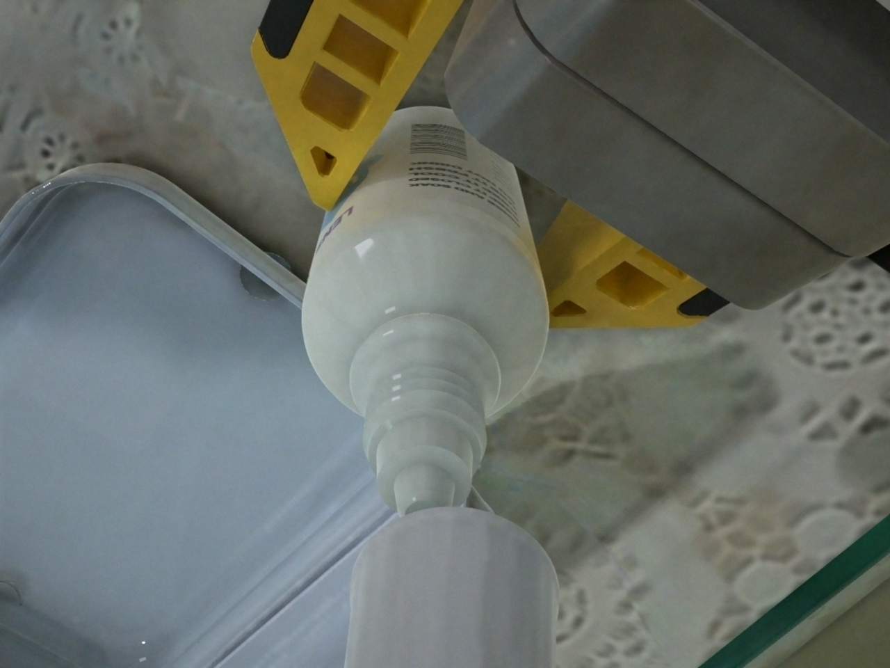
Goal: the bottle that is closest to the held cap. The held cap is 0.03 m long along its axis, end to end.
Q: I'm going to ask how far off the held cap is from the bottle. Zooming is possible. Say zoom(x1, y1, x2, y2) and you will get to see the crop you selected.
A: zoom(280, 338, 610, 668)
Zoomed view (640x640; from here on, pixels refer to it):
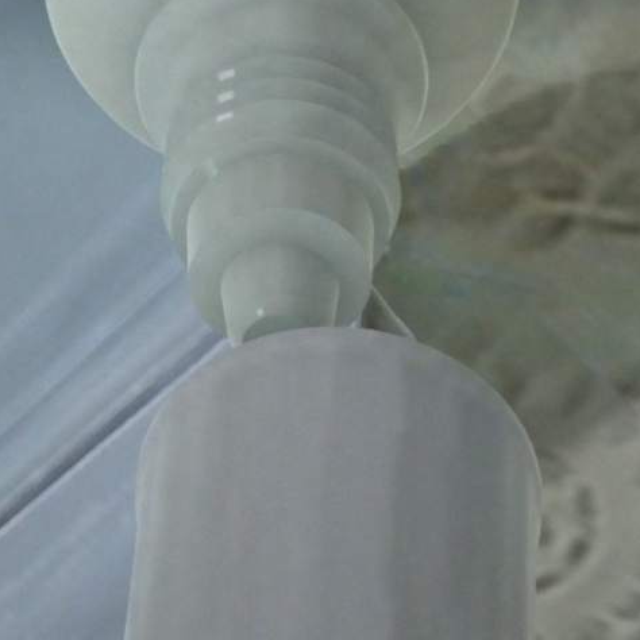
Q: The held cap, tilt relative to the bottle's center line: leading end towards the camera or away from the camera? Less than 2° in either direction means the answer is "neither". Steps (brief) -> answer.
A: If it were straight, the held cap would be seen about 45° from end-on
It's seen about 39° from end-on
Its rear end leans 45 - 39 = 6° towards the camera, so its leading end points away from the camera
Answer: Away
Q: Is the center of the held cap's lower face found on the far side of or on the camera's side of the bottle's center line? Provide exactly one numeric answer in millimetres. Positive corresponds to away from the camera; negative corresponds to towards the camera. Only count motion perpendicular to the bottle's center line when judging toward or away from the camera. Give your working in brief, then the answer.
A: Leading end at [338, 491], bottle at [279, 343]
Gap along the axis ≈ 11.4 mm
Pushed straight on, it lands at [336, 366]
Its miss has a component of 22.3 px away from the camera
Scale that way ≈ 11.53 px/mm
Offset = 22.3 / 11.53 = 1.9 mm
Answer: 1.9
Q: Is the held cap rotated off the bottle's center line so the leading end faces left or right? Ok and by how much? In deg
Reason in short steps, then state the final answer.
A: Leading end at [338, 491]
10 mm back along its center line: [331, 608]
If it were straight, that would be at [340, 622]
The difference has a component of 9.6 px left
At about 17.76 px/mm, that's 9.6 / 17.76 = 0.5 mm
Its rear end leans asin(0.5 / 10) = 3° that way, so its leading end points right
Answer: 3° right
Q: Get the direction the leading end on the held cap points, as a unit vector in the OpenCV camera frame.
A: [0.05, -0.39, 0.92]
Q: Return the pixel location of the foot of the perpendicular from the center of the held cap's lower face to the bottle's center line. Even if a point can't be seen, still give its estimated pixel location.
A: [276, 467]
